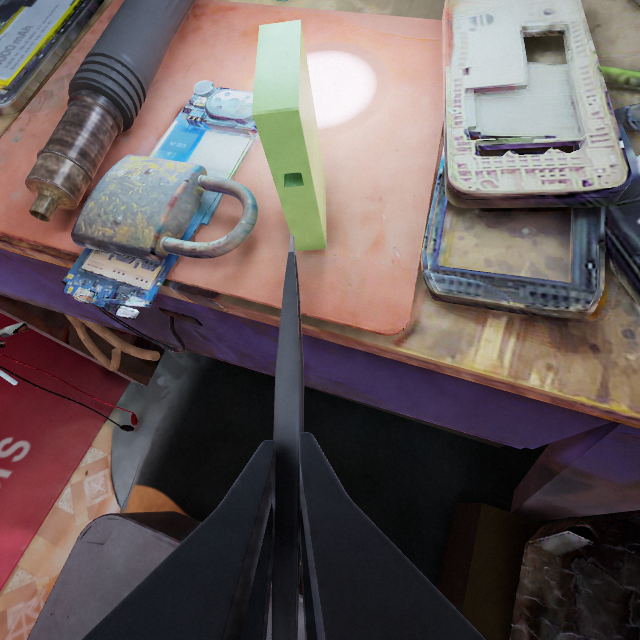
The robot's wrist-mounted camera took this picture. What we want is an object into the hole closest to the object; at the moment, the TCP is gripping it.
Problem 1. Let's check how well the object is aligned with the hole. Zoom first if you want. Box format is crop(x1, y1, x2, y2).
crop(130, 110, 370, 350)
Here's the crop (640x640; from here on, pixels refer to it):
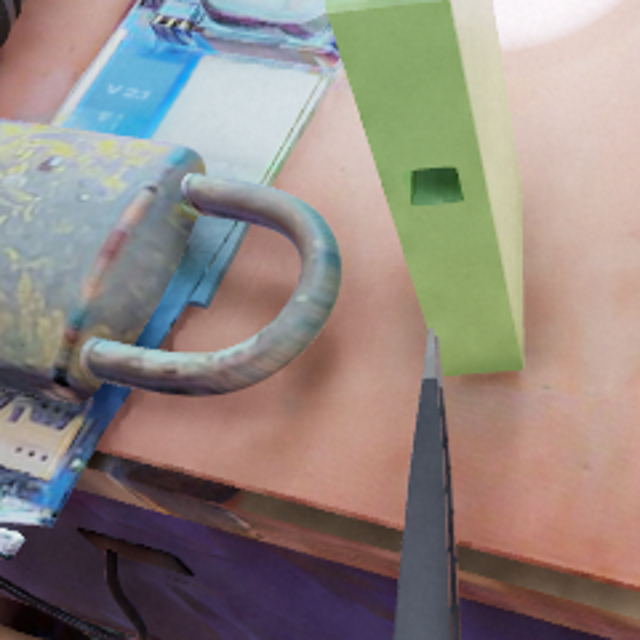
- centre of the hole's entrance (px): (433, 186)
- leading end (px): (433, 332)
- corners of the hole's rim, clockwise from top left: (400, 171), (456, 165), (464, 201), (411, 206)
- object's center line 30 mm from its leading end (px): (428, 570)
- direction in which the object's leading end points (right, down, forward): [0.00, -0.95, 0.33]
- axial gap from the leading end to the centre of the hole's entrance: 24.5 mm
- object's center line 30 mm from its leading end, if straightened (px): (427, 561)
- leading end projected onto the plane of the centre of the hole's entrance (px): (438, 174)
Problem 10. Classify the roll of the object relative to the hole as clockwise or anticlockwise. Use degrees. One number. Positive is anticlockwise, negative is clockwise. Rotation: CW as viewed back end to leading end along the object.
6
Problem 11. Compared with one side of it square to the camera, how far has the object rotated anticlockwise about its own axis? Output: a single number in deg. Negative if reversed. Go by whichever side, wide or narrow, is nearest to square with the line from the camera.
18
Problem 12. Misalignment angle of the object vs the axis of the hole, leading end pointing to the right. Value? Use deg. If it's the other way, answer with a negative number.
0
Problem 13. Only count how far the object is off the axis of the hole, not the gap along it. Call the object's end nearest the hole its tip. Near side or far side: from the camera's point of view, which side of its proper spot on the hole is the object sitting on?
Near side
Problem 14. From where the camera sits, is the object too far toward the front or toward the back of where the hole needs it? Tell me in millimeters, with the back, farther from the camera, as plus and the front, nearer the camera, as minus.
-2.2 mm
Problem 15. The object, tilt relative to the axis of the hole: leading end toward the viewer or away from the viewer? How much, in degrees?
toward, 5°
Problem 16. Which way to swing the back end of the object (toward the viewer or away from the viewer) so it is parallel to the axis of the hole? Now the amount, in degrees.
toward, 5°
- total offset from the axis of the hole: 2.3 mm
